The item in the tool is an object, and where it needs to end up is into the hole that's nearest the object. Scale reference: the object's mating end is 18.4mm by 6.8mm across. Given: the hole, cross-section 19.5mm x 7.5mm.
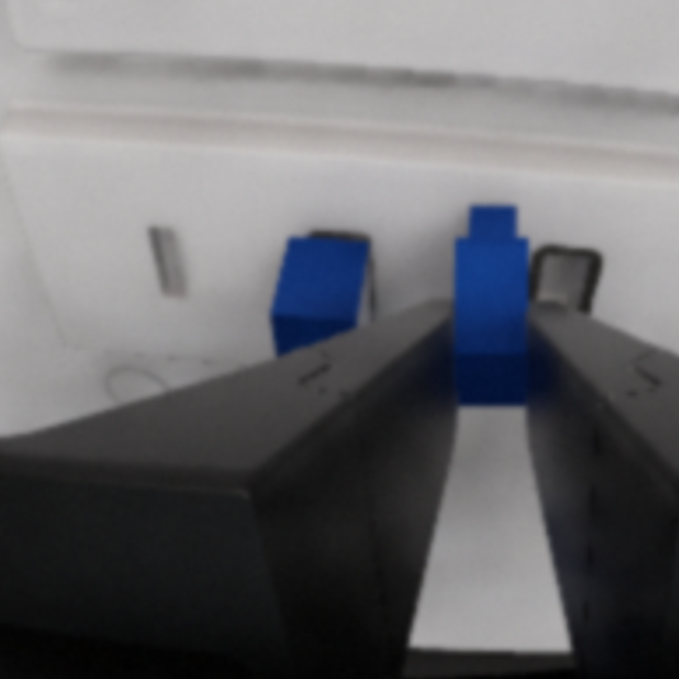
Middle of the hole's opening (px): (559, 298)
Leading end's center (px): (494, 255)
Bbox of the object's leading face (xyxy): [470, 204, 516, 302]
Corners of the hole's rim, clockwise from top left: (544, 254), (592, 257), (573, 338), (529, 335)
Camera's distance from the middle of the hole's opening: 14.4 cm
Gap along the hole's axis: 2.6 mm
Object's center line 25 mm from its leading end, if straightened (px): (493, 388)
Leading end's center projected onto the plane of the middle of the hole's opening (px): (494, 243)

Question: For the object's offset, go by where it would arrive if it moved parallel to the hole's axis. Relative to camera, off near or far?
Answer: Near

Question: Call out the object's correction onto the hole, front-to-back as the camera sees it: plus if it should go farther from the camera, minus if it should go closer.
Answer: +12.6 mm

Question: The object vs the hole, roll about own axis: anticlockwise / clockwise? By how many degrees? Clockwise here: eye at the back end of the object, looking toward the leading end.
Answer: Anticlockwise, 6.1°

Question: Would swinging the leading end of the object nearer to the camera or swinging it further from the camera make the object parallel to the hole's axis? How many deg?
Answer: Nearer, 6.9°

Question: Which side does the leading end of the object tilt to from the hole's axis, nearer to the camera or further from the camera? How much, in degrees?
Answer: Further, 6.9°

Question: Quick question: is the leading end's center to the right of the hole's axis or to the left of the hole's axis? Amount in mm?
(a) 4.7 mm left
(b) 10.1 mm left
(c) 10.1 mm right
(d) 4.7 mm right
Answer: b

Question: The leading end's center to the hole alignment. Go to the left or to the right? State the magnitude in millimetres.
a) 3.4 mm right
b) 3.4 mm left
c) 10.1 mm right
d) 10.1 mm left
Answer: c
